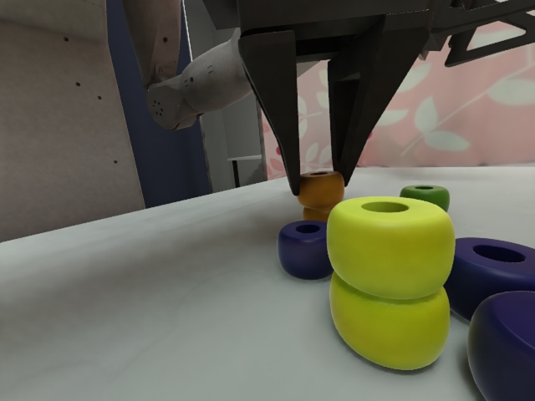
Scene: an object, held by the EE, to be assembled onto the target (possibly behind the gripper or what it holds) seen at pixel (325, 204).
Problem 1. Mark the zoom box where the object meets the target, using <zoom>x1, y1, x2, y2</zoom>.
<zoom>250, 150, 360, 260</zoom>
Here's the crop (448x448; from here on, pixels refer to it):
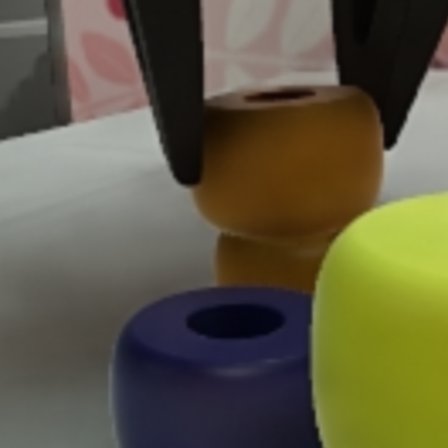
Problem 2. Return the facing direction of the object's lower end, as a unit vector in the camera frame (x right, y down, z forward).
[0.11, 0.97, 0.24]
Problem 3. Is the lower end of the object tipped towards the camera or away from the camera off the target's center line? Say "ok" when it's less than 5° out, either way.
ok
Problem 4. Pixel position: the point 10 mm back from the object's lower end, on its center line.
[282, 152]
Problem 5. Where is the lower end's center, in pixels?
[285, 217]
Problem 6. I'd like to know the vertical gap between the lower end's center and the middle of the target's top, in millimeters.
0
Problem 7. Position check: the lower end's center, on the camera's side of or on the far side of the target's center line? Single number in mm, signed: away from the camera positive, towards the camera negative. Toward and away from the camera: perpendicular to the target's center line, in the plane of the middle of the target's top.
3
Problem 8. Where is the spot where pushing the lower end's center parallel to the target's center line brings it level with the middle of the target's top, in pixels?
[285, 218]
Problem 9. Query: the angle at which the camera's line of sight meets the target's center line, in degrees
74.8
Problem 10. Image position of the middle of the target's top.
[307, 222]
